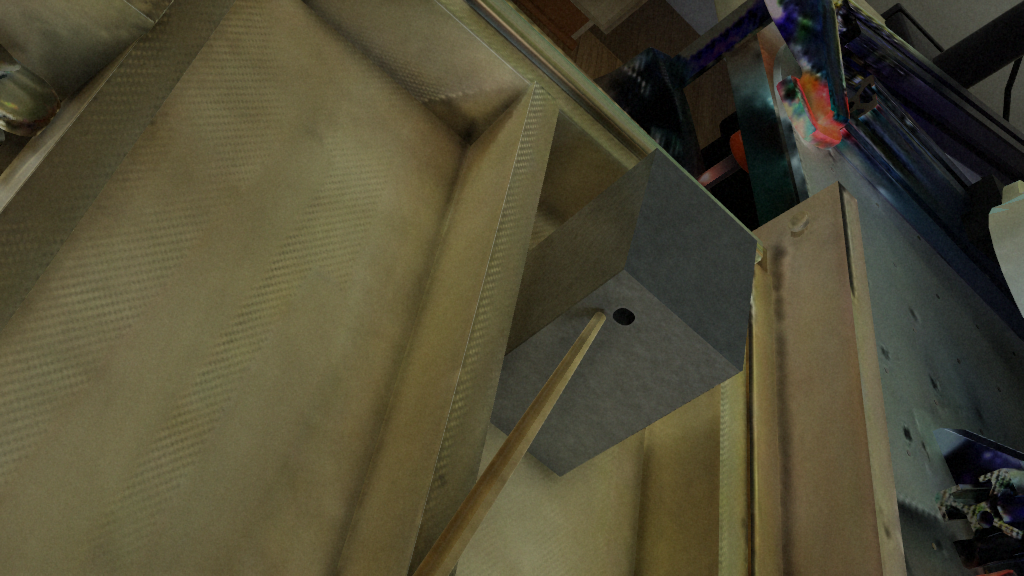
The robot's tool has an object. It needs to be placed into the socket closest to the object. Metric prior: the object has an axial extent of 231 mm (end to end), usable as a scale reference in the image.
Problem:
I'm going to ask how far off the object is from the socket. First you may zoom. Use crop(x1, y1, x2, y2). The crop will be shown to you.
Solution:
crop(530, 260, 660, 390)
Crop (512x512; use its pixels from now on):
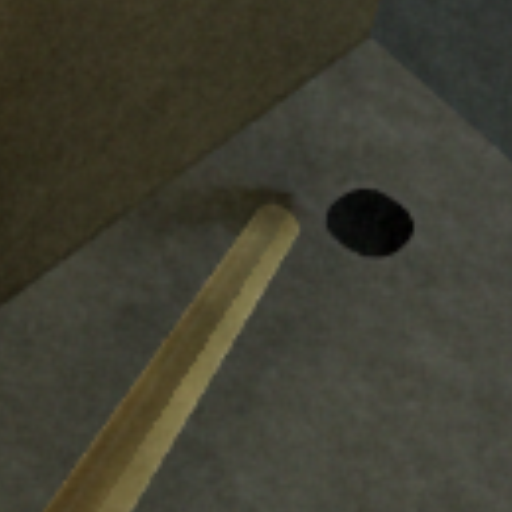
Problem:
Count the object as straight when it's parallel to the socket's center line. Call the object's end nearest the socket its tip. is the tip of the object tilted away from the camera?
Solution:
no
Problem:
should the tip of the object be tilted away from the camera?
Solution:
yes
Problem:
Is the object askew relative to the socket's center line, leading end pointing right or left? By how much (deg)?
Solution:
right, 12 deg
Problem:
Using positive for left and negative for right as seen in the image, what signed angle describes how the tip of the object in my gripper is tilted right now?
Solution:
-12°
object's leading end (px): (277, 222)
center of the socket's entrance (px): (369, 223)
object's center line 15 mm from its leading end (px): (177, 375)
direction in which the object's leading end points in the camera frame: [0.46, -0.59, 0.67]
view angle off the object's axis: 46 deg
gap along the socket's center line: 1.5 mm
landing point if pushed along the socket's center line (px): (281, 207)
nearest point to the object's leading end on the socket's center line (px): (365, 238)
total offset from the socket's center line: 5.5 mm
